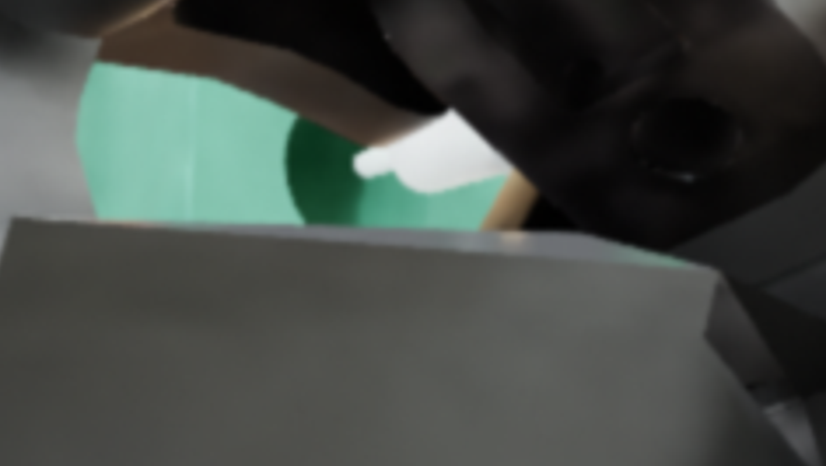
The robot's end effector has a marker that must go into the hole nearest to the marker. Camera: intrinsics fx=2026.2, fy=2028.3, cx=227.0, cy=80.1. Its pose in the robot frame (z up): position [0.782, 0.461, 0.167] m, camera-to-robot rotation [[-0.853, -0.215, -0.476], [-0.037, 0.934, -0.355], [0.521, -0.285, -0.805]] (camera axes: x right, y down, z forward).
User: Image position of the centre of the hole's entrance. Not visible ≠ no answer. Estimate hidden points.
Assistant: (358, 175)

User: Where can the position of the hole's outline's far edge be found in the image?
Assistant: (420, 148)

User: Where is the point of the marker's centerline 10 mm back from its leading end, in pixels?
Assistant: (423, 147)

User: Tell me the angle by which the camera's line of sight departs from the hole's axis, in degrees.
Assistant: 39 degrees

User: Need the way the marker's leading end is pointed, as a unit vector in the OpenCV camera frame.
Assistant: [-0.51, 0.21, 0.83]

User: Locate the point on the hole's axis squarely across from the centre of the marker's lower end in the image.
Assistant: (391, 160)

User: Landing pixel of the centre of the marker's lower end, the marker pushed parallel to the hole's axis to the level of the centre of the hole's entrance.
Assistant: (326, 181)

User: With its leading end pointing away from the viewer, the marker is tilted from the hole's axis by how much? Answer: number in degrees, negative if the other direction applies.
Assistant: 3

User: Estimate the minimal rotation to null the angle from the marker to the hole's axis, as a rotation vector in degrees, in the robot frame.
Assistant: [5, 0, 0]

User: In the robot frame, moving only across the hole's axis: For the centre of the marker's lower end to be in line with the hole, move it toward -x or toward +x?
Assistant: -x

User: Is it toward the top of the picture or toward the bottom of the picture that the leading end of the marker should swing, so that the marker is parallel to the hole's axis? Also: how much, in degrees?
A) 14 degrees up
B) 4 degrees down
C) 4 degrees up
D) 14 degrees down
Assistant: B

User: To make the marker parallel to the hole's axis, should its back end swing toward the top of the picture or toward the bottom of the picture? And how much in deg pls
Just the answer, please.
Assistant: up, 4 degrees

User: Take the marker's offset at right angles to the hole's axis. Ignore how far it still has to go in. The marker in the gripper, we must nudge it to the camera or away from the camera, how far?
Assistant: Away from the camera, 3.9 mm.
